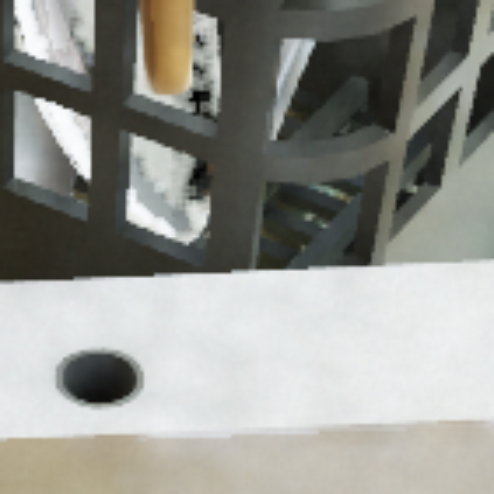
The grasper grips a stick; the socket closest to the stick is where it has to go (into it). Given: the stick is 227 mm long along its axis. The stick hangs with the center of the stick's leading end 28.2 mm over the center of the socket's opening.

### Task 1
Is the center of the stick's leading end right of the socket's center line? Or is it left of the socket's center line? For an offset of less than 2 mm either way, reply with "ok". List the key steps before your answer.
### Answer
Leading end at [168, 82], socket at [99, 378]
Gap along the axis ≈ 28.2 mm
Pushed straight in, it lands at [147, 393]
Its miss has a component of 48.7 px right
Scale that way ≈ 12.73 px/mm
Offset = 48.7 / 12.73 = 3.8 mm
So: Right
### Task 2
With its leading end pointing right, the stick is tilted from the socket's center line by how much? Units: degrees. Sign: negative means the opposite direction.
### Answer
5
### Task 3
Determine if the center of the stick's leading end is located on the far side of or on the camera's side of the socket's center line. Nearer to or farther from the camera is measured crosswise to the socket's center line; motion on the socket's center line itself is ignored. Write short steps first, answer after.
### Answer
Leading end at [168, 82], socket at [99, 378]
Gap along the axis ≈ 28.2 mm
Pushed straight in, it lands at [147, 393]
Its miss has a component of 13.9 px towards the camera
Scale that way ≈ 8.48 px/mm
Offset = 13.9 / 8.48 = 1.6 mm
So: Camera's side
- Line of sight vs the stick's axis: 57 degrees
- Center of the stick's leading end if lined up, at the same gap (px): [113, 68]
